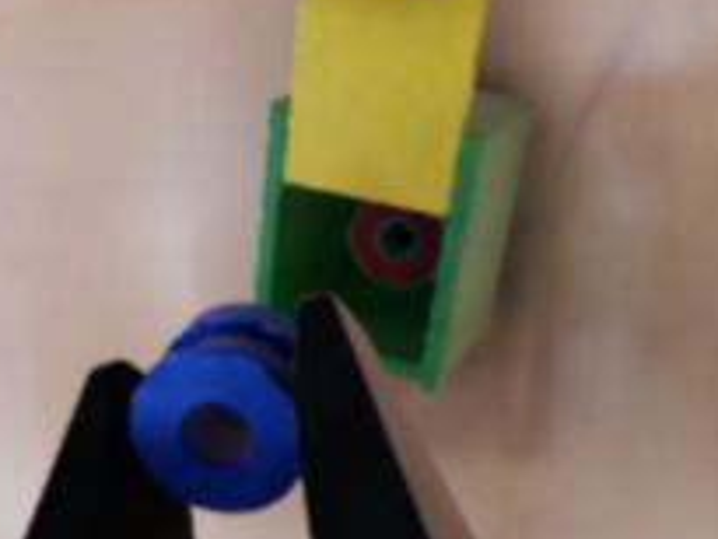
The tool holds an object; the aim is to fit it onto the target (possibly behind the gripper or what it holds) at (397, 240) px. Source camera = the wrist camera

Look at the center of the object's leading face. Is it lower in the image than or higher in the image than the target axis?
Higher
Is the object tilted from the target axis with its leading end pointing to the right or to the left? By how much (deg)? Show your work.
Leading end at [250, 380]
10 mm back along its center line: [226, 419]
If it were straight, that would be at [210, 414]
The difference has a component of 15.6 px to the right
At about 8.2 px/mm, that's 15.6 / 8.2 = 1.9 mm
Its rear end leans asin(1.9 / 10) = 11° that way, so its leading end points to the left
=> Left, 11°
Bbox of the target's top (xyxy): [346, 187, 449, 290]
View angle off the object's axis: 30°
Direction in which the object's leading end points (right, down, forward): [0.27, -0.45, 0.85]
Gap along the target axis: 70.4 mm
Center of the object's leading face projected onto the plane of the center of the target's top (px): [429, 224]
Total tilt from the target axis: 11°
